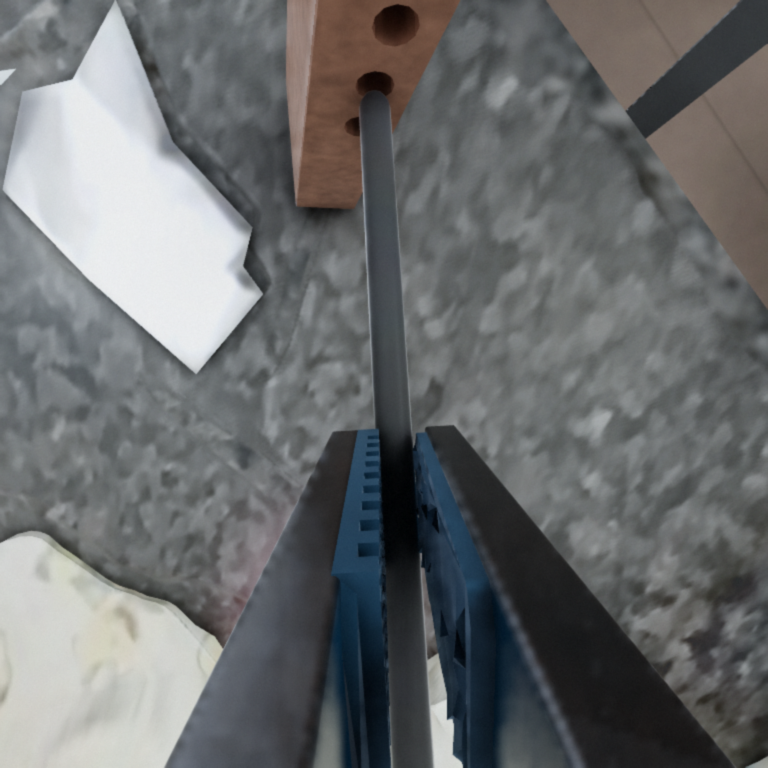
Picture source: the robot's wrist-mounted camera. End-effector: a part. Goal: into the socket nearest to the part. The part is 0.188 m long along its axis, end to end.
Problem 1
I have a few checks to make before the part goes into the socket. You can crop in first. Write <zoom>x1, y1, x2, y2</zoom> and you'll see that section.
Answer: <zoom>280, 70, 480, 270</zoom>
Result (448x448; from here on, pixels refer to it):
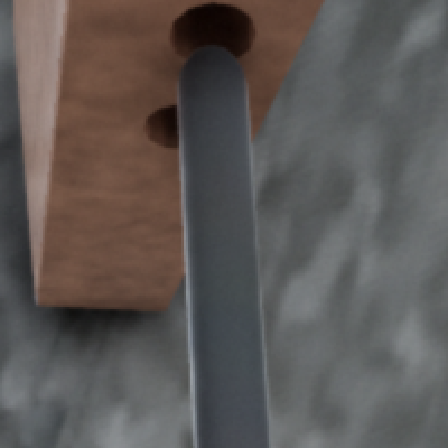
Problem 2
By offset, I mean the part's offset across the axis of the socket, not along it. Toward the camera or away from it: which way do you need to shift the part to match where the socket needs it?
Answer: Toward
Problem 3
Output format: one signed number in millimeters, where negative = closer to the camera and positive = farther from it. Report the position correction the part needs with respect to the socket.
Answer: -2.9
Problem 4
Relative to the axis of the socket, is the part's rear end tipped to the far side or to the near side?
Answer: Near side
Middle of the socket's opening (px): [212, 35]
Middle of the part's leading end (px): [211, 71]
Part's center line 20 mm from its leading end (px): [220, 234]
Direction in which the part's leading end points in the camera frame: [-0.05, -0.98, 0.18]
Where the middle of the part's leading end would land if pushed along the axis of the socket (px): [210, 55]
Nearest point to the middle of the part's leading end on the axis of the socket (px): [213, 52]
